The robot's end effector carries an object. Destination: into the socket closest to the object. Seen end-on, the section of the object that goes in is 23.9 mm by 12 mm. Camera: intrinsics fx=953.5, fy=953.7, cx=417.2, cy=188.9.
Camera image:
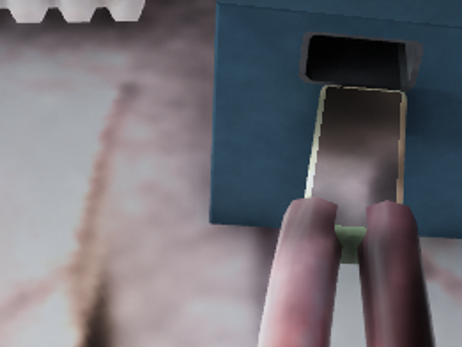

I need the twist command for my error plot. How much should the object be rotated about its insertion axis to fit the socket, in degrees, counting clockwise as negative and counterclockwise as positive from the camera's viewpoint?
-4.8°
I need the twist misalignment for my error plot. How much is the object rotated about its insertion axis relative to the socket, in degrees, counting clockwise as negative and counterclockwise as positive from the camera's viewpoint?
4.8°
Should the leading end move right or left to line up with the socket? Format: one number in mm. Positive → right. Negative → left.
0.6
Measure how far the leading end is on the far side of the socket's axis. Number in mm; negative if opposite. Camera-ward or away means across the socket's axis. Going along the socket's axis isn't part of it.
11.3
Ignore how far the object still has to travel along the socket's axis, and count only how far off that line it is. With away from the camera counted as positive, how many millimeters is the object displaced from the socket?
11.3 mm
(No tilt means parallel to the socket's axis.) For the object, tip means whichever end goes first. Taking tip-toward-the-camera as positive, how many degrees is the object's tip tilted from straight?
-4.6 degrees
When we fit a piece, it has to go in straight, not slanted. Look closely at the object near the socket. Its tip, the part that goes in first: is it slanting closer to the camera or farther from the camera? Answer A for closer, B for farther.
B
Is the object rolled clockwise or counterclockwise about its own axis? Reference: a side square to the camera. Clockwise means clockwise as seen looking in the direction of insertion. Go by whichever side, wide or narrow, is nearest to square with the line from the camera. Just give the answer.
clockwise
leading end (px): (359, 102)
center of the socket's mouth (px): (360, 62)
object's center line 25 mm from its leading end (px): (361, 166)
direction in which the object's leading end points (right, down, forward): [-0.06, -0.69, 0.72]
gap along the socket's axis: 2.7 mm
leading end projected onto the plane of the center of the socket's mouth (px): (359, 95)
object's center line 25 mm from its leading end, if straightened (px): (363, 172)
